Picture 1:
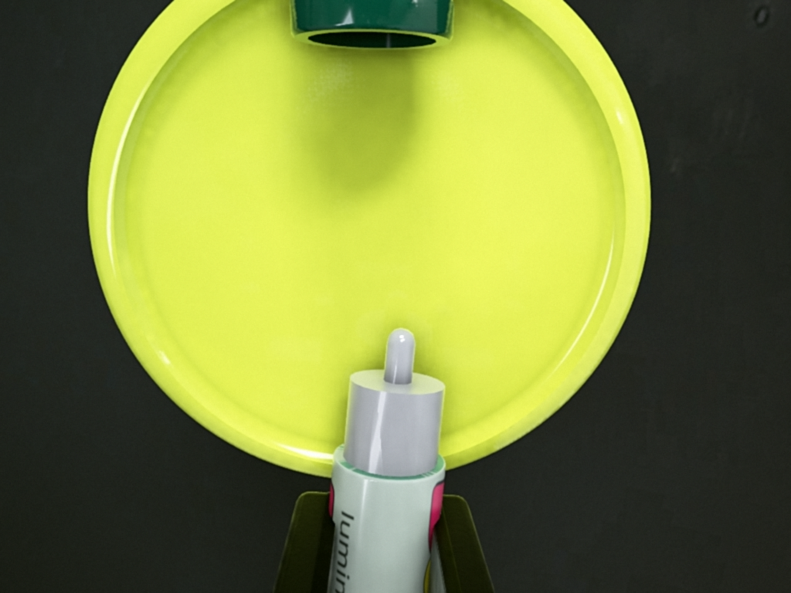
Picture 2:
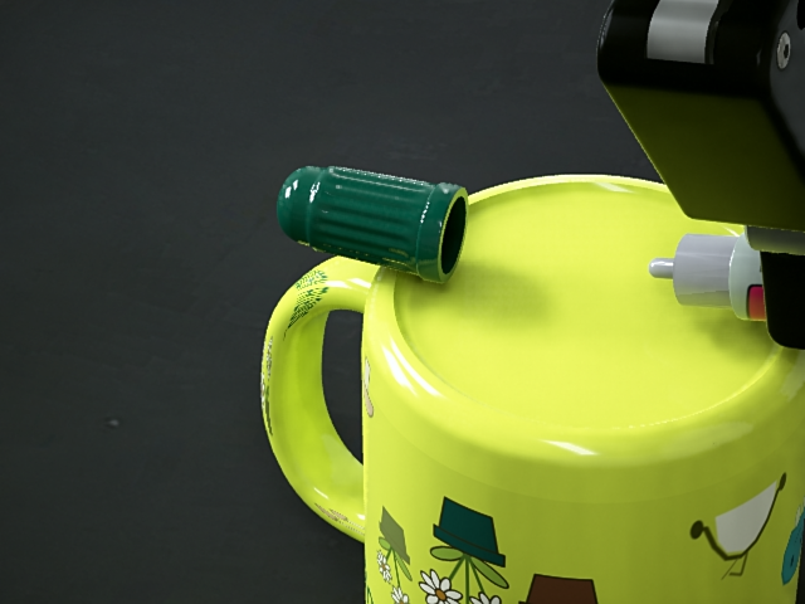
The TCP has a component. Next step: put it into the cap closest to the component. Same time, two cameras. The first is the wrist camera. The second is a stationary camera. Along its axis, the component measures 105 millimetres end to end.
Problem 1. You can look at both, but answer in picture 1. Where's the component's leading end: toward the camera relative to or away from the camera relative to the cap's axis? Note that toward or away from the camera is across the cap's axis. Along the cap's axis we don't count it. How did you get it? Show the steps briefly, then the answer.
Picture 1: leading end at [402, 328], cap at [372, 40]
Picture 2: leading end at [648, 267], cap at [453, 235]
Let g be the gap along the axis, d the offset away from picture 1's camera, and s the offset to the right in picture 1
s ≈ 4.3 mm
In picture 1 it looks 36.6 mm out along the axis: 0.99 g + 0.12 d = 36.6
In picture 2 it looks -1.4 mm across the axis (down is positive): 0.77 d - 0.63 s = -1.4
Solving: g = 36.8 mm, d = 1.7 mm
=> Away

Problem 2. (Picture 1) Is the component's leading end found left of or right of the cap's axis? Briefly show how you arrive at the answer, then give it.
Leading end at [402, 328], cap at [372, 40]
Gap along the axis ≈ 36.6 mm
Pushed straight in, it lands at [408, 43]
Its miss has a component of 36.6 px right
Scale that way ≈ 8.49 px/mm
Offset = 36.6 / 8.49 = 4.3 mm
=> Right

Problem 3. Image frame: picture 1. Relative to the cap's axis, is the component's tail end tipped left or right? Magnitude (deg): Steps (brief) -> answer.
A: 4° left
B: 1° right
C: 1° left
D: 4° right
Leading end at [402, 328]
30 mm back along its center line: [384, 532]
If it were straight, that would be at [398, 504]
The difference has a component of 14.3 px left
At about 6.59 px/mm, that's 14.3 / 6.59 = 2.2 mm
Its tail end leans asin(2.2 / 30) = 4° that way, so its leading end points right
=> A

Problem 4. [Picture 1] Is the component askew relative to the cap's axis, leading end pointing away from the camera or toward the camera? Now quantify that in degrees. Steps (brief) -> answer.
If it were straight, the component would be seen about 112° from end-on
It's seen about 98° from end-on
Its tail end leans 112 - 98 = 14° toward the camera, so its leading end points away from the camera
=> Away, 14°

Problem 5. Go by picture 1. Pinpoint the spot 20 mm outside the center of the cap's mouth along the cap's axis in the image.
[371, 212]

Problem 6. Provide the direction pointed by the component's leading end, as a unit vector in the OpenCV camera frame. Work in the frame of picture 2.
[-0.89, -0.06, 0.45]

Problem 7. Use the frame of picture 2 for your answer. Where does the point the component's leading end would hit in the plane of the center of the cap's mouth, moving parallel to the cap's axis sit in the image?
[460, 228]

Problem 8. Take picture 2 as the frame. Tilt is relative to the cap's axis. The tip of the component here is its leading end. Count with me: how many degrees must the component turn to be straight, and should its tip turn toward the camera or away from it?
12 degrees, toward the camera.
